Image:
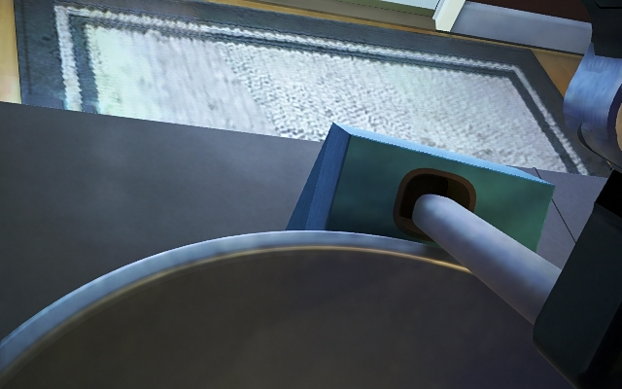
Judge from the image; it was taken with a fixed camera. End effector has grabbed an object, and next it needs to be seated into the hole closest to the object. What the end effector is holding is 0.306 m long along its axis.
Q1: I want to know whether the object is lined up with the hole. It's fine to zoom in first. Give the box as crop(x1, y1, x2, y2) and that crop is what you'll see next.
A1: crop(360, 140, 510, 290)
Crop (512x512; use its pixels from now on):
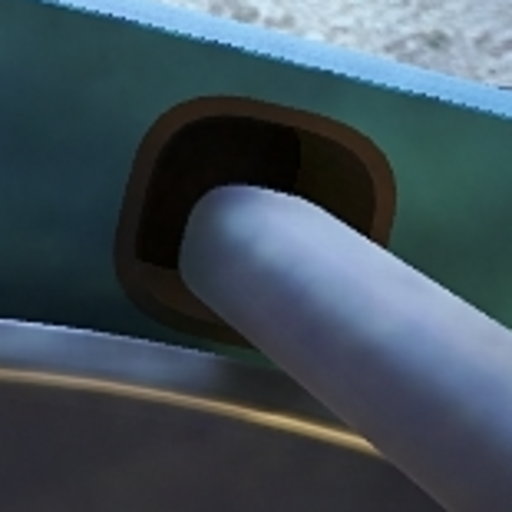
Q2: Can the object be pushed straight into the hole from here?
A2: Yes. It's lined up and straight, so slide it straight in.
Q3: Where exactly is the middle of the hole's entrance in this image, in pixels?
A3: x=255, y=224
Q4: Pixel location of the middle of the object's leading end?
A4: x=254, y=248
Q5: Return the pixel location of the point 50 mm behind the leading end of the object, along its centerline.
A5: x=457, y=426
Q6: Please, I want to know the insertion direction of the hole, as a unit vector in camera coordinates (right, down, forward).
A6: [-0.10, -0.16, 0.98]
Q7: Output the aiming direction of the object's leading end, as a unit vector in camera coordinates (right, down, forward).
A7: [-0.10, -0.18, 0.98]
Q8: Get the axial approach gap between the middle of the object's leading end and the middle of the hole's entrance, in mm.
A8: 1 mm
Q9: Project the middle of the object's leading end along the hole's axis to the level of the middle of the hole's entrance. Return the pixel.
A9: x=251, y=246
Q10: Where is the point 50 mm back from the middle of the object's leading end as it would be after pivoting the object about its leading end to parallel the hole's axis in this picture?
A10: x=457, y=409
